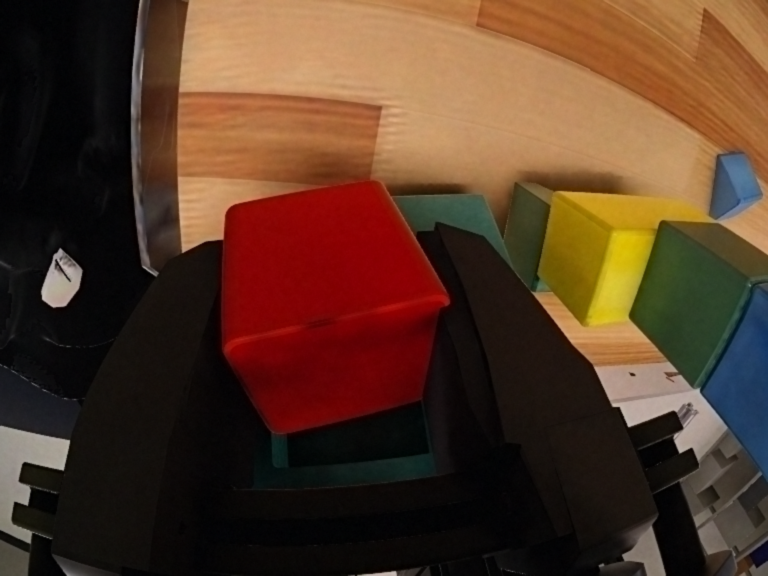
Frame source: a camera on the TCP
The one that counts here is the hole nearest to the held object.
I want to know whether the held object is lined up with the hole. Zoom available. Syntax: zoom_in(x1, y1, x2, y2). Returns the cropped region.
zoom_in(120, 196, 500, 576)
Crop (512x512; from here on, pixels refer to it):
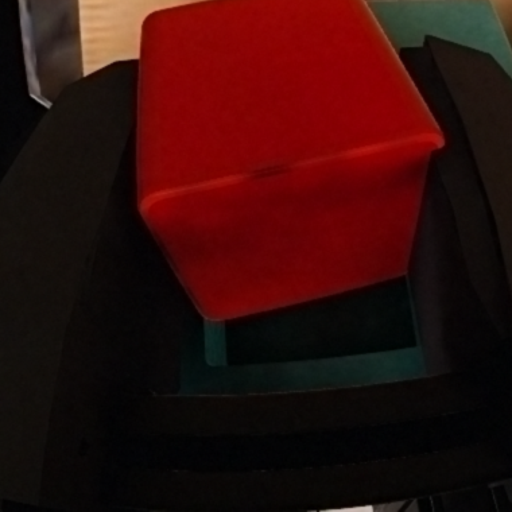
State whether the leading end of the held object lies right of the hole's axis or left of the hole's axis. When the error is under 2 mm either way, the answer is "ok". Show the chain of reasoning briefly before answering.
Leading end at (288, 212), hole at (311, 247)
Gap along the axis ≈ 5.3 mm
Pushed straight in, it lands at (290, 225)
Its miss has a component of 17.5 px left
Scale that way ≈ 6.4 px/mm
Offset = 17.5 / 6.4 = 2.7 mm
=> left
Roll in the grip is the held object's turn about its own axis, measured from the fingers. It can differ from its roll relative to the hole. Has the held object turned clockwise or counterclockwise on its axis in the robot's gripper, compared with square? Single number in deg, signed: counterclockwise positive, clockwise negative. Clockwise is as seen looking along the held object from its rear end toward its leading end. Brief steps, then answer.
Across its leading end, its midline runs from (194, 232) to (379, 191)
Square in the fingers, that would run from (194, 219) to (383, 204)
So it's rolled about 10° counterclockwise
=> 10
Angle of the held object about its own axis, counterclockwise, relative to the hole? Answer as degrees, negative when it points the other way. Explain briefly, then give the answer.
Across its leading end, its midline runs from (194, 232) to (379, 191)
Matched to the hole, that would run from (194, 219) to (383, 203)
So it's rolled about 9° counterclockwise
=> 9
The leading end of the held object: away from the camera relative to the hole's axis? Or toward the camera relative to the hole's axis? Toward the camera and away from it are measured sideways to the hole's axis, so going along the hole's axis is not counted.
away
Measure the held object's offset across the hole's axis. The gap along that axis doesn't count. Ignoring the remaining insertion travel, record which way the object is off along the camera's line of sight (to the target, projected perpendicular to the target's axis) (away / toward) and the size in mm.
Away, 4.1 mm
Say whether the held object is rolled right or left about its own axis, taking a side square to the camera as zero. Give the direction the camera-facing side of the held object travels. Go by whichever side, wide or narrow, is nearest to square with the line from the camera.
right
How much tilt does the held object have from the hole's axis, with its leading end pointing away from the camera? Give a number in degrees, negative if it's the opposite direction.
-12
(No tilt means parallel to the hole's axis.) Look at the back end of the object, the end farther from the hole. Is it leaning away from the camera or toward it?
Away
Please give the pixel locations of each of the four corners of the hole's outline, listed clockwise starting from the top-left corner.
(203, 158), (401, 142), (439, 343), (205, 366)
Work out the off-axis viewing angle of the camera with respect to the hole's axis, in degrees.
19°
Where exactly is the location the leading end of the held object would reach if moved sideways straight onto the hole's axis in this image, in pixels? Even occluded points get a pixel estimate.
(310, 236)
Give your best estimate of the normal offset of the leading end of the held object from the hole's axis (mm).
4.9 mm
